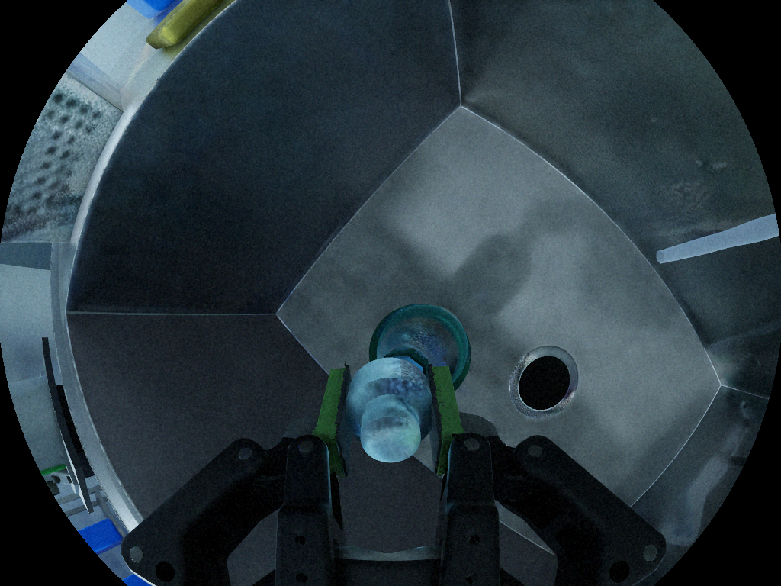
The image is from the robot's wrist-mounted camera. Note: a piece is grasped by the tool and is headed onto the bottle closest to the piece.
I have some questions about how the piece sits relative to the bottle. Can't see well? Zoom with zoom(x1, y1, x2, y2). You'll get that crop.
zoom(310, 330, 440, 460)
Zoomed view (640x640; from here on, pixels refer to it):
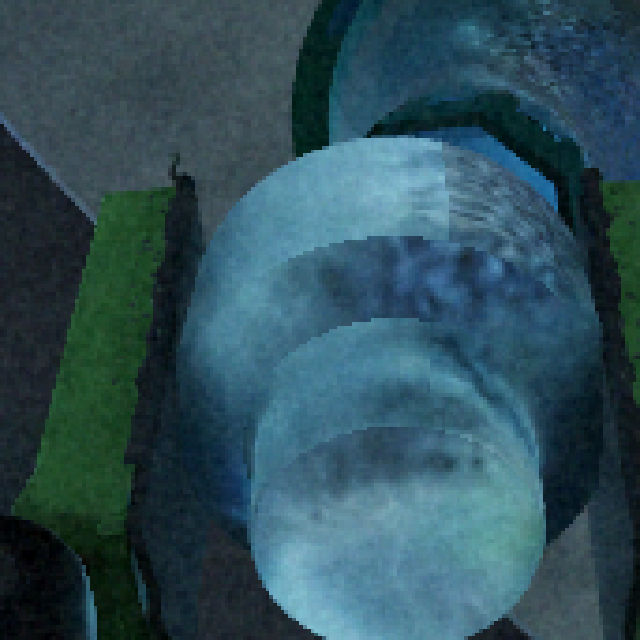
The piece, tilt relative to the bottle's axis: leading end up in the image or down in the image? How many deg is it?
8 degrees up
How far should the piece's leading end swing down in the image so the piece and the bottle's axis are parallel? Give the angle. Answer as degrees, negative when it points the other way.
+8
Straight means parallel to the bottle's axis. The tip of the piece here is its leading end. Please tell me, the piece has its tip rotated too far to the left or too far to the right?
Too far to the left.
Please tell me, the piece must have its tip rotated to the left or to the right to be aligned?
To the right.
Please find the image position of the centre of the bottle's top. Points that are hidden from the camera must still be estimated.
x=445, y=243
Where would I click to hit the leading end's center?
x=392, y=316
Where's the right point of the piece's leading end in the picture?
x=589, y=306
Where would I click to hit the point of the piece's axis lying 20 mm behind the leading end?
x=395, y=431
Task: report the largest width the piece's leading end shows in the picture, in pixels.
394
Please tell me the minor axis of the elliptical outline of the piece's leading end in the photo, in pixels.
346
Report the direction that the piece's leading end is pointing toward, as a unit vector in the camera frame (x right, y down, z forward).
[-0.01, -0.08, 1.00]
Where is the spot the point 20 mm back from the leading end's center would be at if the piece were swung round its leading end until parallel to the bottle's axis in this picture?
x=329, y=395
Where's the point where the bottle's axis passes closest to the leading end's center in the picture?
x=390, y=311
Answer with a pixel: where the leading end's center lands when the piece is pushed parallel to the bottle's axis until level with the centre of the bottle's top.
x=447, y=247
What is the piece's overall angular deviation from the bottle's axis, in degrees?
16
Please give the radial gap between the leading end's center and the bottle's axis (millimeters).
0.5
